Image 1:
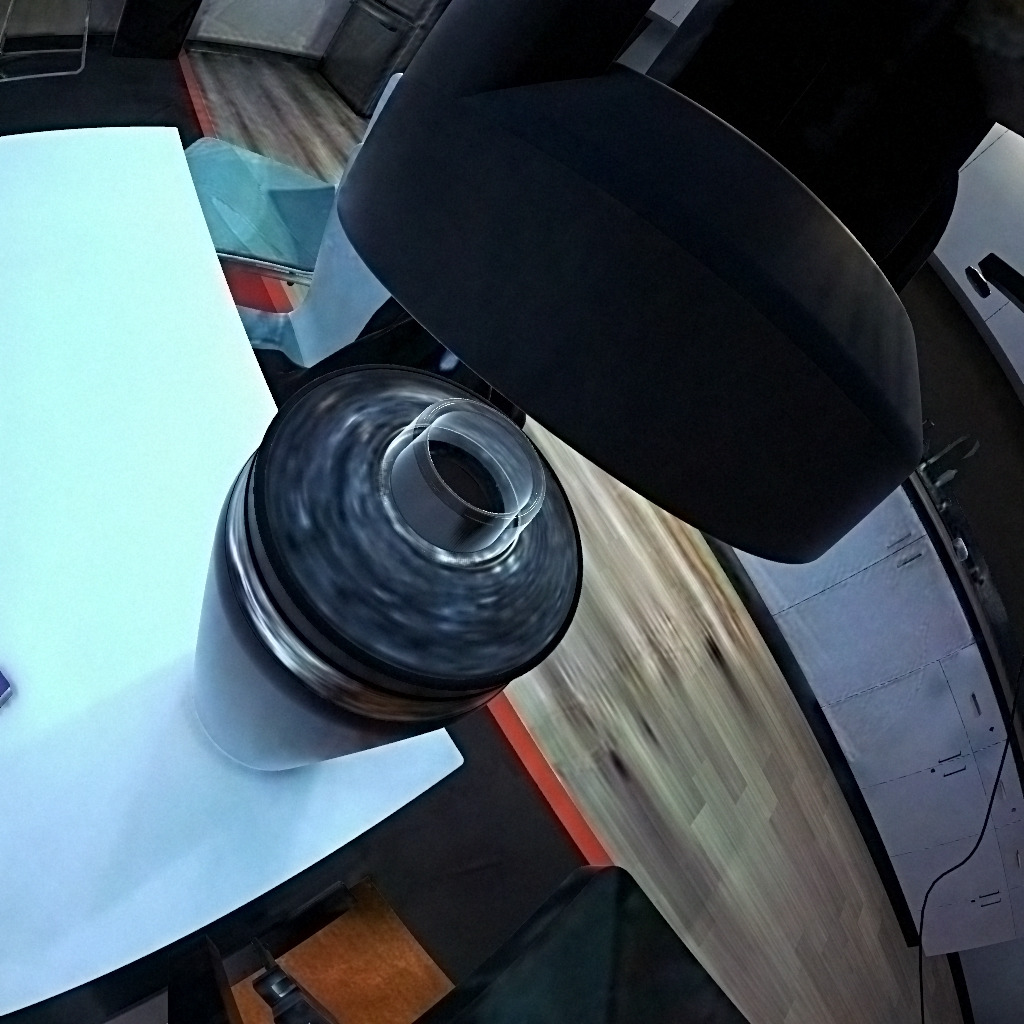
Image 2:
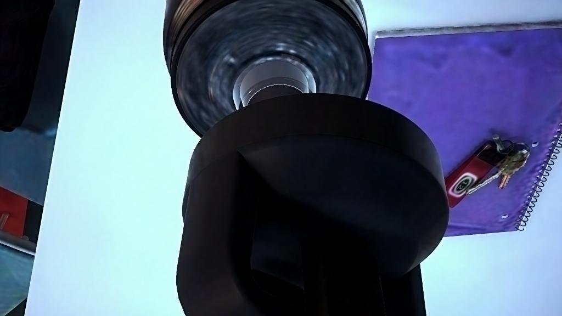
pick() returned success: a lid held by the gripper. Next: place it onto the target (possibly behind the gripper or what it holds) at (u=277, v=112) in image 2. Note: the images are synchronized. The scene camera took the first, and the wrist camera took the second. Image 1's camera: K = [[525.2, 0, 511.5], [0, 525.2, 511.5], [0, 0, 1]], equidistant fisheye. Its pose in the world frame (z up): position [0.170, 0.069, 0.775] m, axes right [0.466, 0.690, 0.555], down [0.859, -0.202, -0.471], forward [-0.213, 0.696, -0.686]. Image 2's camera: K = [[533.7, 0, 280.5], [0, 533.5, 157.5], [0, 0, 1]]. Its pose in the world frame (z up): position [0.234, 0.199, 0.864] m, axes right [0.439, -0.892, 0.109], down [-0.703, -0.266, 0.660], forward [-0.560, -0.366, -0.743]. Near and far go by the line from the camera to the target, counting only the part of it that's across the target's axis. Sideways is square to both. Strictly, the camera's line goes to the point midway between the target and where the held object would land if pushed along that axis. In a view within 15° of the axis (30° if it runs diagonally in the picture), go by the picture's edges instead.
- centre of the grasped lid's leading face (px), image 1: [616, 325]
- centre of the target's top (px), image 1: [486, 456]
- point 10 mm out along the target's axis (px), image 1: [517, 424]
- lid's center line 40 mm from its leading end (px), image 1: [803, 92]
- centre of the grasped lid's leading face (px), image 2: [313, 185]
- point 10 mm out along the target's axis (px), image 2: [281, 129]
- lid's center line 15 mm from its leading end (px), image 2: [313, 226]
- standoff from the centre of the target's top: 38 mm
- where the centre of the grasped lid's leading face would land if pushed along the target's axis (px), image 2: [297, 111]
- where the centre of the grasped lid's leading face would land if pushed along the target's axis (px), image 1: [468, 476]
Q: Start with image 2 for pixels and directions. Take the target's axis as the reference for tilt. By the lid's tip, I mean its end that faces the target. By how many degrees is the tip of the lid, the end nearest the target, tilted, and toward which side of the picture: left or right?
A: 10° to the right
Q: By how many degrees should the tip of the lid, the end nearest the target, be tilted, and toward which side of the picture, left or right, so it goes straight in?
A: 10° to the left
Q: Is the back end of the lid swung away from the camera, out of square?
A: Yes
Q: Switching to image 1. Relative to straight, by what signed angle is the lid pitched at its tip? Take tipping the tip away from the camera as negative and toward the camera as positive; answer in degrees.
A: +8°
